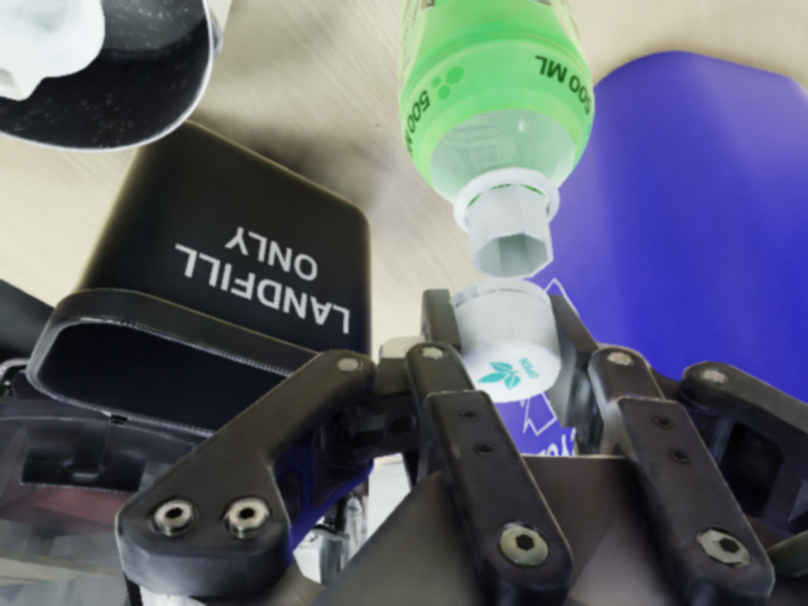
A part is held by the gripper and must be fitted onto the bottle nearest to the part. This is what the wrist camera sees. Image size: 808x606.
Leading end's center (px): (496, 311)
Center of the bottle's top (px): (511, 257)
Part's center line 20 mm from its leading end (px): (504, 372)
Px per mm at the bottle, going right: 3.5
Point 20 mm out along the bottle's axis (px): (518, 316)
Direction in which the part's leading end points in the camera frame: [0.00, -0.78, 0.63]
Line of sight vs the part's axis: 52°
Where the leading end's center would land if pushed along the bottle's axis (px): (492, 264)
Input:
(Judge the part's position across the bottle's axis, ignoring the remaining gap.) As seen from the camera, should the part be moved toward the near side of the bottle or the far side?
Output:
near
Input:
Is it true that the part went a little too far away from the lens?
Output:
Yes
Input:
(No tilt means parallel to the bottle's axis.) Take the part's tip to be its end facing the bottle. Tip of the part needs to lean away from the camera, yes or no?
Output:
No
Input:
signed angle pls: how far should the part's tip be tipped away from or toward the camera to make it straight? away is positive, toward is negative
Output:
-6°
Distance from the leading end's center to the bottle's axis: 6.4 mm
